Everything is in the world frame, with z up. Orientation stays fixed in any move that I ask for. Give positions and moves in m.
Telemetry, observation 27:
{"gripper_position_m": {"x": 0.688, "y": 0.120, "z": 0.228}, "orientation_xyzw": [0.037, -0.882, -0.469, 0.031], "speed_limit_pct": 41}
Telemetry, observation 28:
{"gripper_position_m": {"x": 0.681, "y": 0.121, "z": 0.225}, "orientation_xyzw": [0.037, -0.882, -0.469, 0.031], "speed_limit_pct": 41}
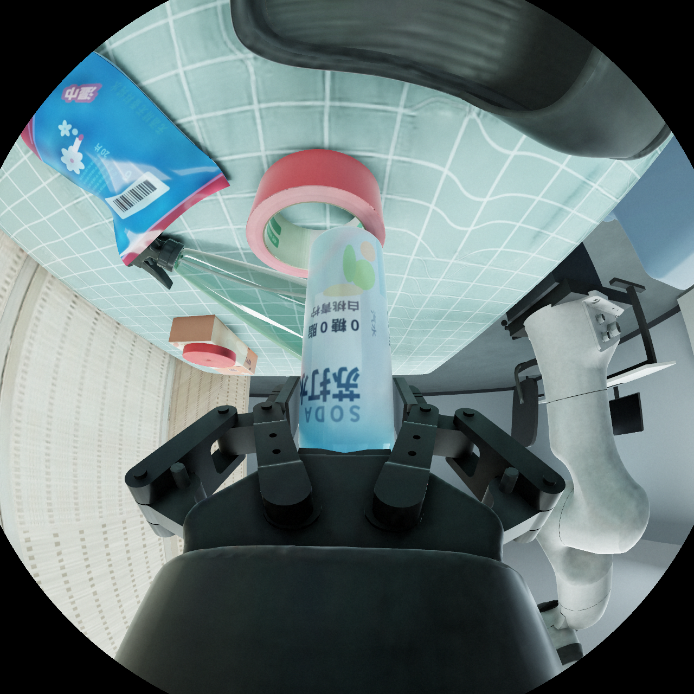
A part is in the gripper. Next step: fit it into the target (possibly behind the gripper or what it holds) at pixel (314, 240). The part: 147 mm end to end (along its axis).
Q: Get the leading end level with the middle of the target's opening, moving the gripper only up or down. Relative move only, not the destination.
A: {"x": 0.000, "y": 0.000, "z": -0.003}

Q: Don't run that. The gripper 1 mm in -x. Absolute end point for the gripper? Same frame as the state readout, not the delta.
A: {"x": 0.680, "y": 0.121, "z": 0.225}
